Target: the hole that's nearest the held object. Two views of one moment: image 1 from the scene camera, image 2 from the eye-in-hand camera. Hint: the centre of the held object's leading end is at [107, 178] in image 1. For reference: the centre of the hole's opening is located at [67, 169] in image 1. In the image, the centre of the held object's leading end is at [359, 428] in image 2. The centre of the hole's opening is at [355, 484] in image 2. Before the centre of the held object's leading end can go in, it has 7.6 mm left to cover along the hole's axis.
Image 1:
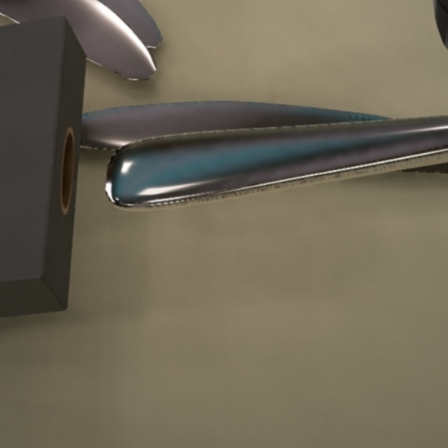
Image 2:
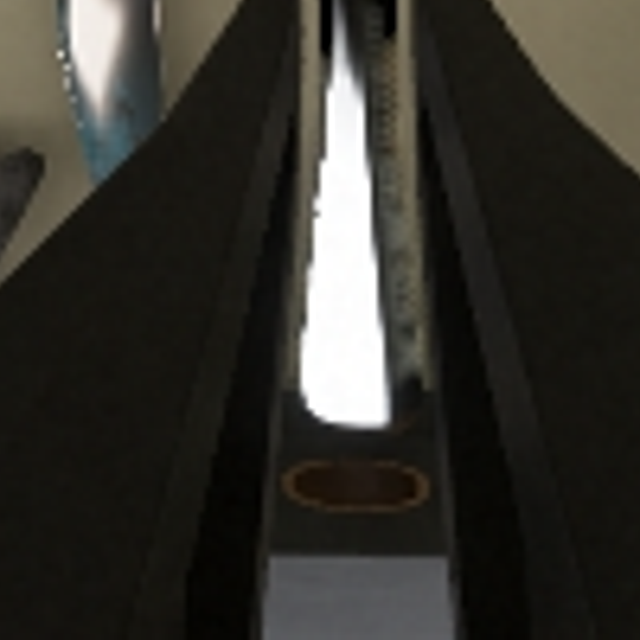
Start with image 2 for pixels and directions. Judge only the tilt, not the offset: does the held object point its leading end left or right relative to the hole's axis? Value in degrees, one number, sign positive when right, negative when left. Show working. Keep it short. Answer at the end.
Leading end at [359, 428]
50 mm back along its center line: [358, 257]
If it were straight, that would be at [353, 260]
The difference has a component of 5.0 px right
At about 7.79 px/mm, that's 5.0 / 7.79 = 0.6 mm
Its tail end leans asin(0.6 / 50) = 1° that way, so its leading end points left
Final answer: -1
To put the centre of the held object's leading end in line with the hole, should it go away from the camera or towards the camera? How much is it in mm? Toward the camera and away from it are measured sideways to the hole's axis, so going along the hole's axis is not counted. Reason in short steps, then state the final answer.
Image 2: leading end at [359, 428], hole at [355, 484]
Image 1: leading end at [107, 178], hole at [67, 169]
Let g be the gap along the axis, d the offset away from image 2's camera, and s the offset to the right in image 2
s ≈ 0.9 mm
In image 2 it looks 6.6 mm out along the axis: 0.31 g + 0.95 d - 0.01 s = 6.6
In image 1 it looks 8.3 mm out along the axis: 0.95 g + 0.27 d - 0.16 s = 8.3
Solving: g = 7.6 mm, d = 4.5 mm
Final answer: 4.5 mm towards
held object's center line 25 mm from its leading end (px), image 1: [219, 165]
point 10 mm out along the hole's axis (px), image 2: [354, 457]
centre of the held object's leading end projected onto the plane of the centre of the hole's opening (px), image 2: [360, 449]
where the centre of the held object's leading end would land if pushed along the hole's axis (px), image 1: [74, 182]
